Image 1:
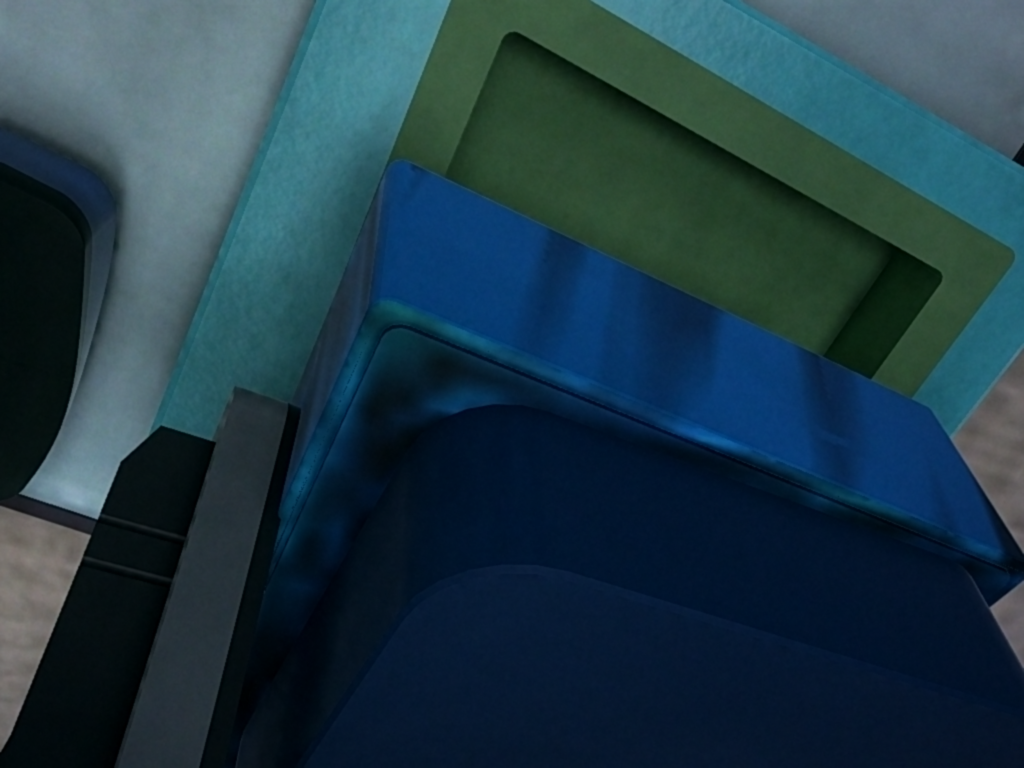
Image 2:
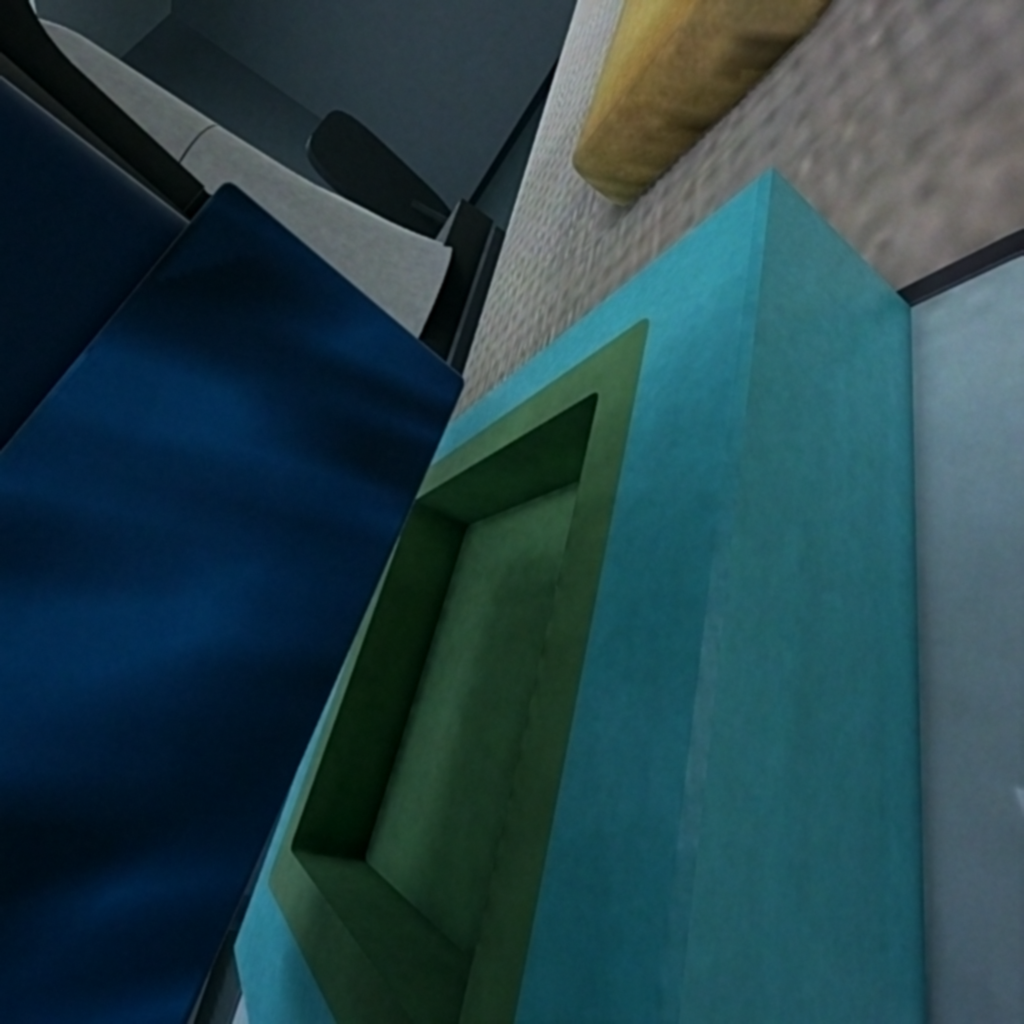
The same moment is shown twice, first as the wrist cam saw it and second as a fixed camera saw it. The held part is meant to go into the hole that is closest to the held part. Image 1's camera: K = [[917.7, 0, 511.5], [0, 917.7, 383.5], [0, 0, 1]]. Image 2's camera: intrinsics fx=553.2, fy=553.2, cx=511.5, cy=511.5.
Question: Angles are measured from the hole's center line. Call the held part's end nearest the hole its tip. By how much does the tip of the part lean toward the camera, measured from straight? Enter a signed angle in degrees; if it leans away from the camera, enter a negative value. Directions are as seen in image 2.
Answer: -11°
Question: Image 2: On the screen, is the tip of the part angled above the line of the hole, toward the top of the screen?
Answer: No
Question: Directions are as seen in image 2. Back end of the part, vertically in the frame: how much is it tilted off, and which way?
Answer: 5°, up
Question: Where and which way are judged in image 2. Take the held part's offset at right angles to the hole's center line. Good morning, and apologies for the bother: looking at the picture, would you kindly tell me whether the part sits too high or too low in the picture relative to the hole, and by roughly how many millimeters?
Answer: Too low, by 10 mm
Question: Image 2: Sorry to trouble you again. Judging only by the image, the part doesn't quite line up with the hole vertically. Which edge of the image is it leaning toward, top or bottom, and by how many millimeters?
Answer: Bottom, 10 mm
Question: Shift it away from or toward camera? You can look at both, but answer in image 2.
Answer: Away
